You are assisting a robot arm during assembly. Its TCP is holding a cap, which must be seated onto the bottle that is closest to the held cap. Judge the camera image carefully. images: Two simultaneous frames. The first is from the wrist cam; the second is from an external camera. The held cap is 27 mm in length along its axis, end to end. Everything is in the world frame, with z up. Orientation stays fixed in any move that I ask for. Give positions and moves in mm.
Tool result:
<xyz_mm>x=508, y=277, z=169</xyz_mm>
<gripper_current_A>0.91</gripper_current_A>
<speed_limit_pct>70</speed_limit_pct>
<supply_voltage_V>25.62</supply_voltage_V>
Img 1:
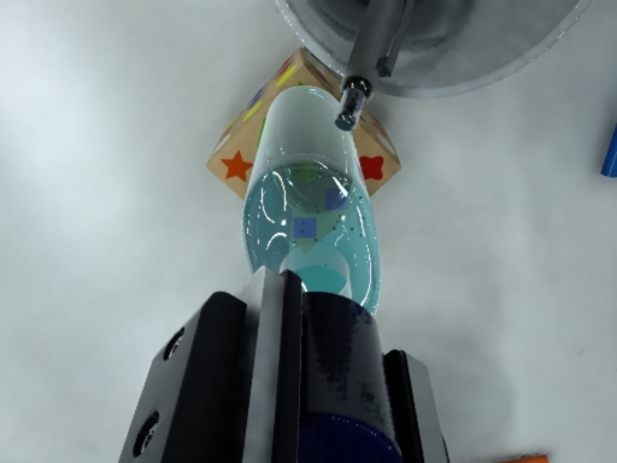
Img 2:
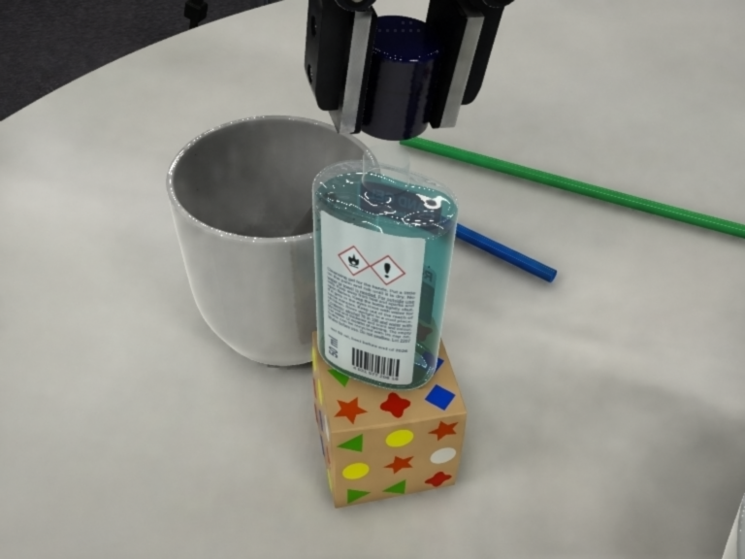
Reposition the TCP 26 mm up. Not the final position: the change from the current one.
x=0, y=0, z=26
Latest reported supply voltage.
25.62 V
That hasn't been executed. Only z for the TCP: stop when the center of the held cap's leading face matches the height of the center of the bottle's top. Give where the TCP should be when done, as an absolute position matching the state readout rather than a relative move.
x=508, y=277, z=145
